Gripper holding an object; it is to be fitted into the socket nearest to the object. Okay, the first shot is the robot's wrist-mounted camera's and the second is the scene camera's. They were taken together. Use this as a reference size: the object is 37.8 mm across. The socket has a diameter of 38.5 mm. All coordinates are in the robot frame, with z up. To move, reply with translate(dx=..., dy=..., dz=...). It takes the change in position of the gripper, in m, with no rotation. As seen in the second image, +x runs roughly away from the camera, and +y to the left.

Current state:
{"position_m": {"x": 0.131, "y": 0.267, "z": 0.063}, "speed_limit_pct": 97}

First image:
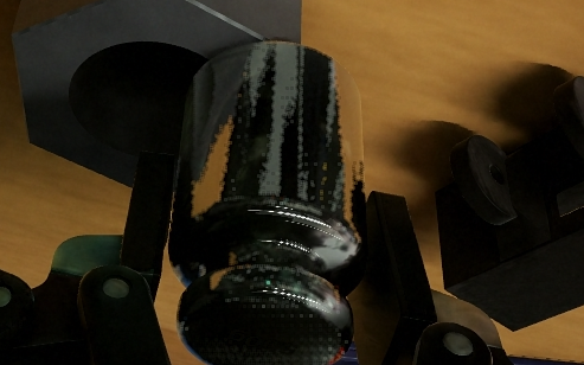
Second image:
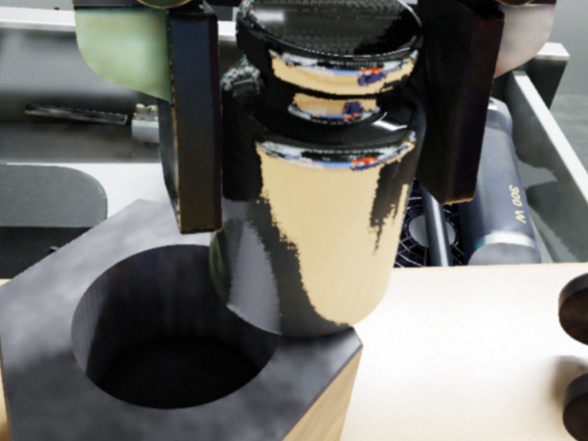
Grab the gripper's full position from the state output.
{"x": 0.131, "y": 0.267, "z": 0.063}
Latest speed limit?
97%
